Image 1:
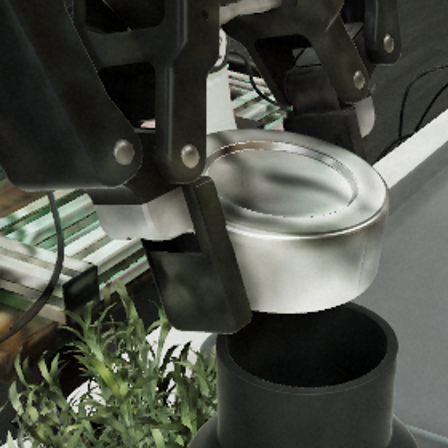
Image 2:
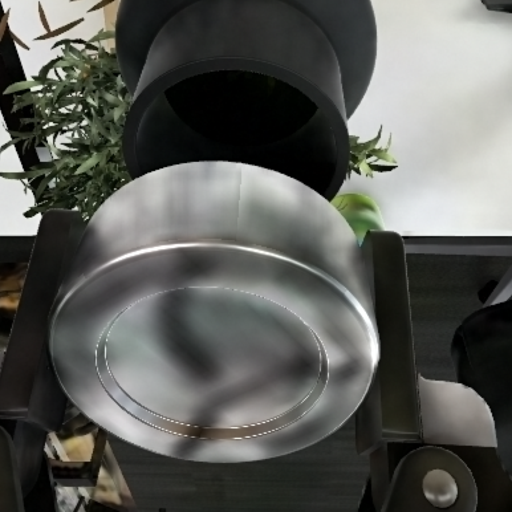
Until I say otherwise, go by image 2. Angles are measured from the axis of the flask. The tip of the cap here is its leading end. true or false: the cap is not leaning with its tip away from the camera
false

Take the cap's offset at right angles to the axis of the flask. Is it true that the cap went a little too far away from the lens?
Yes

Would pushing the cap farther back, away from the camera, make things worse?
Yes

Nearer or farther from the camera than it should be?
farther
